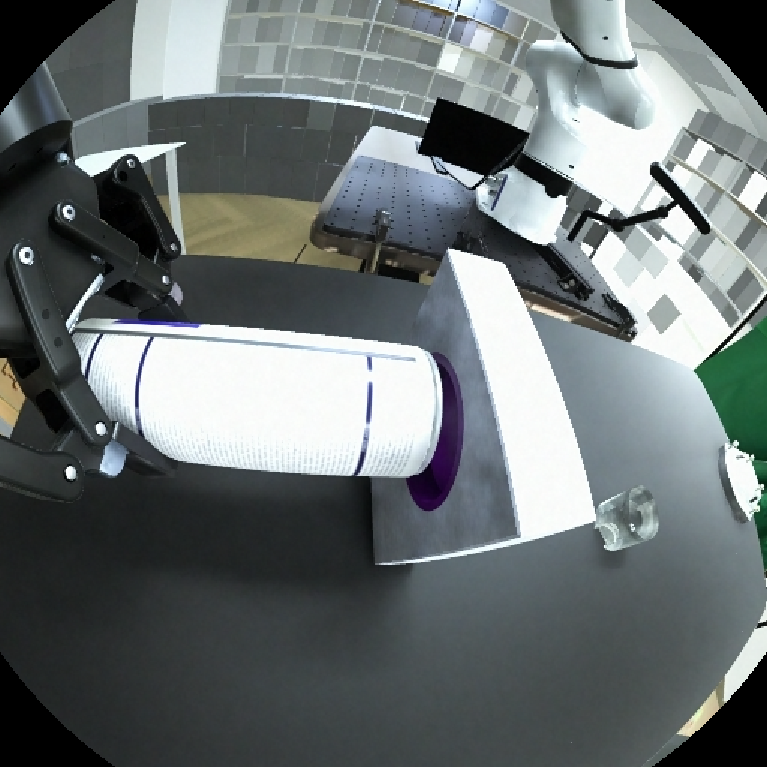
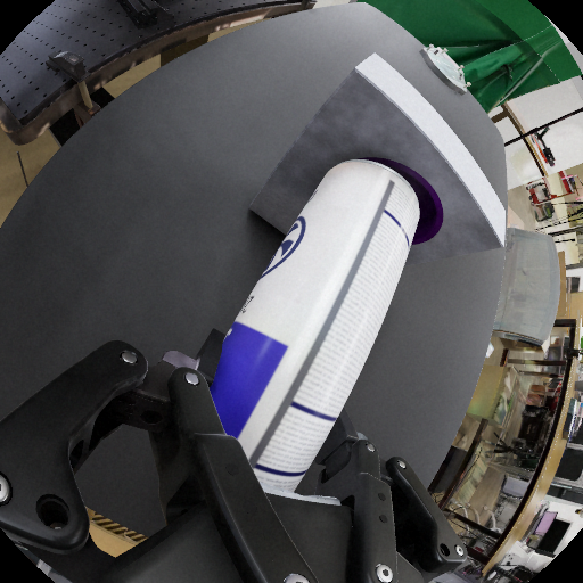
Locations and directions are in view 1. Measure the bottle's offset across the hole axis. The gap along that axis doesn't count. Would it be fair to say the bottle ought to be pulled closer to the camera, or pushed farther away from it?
pulled
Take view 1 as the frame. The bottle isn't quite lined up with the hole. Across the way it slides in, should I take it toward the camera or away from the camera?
toward
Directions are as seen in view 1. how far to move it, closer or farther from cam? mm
closer, 5.5 mm
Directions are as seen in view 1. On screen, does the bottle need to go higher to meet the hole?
No
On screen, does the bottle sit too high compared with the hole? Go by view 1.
Yes
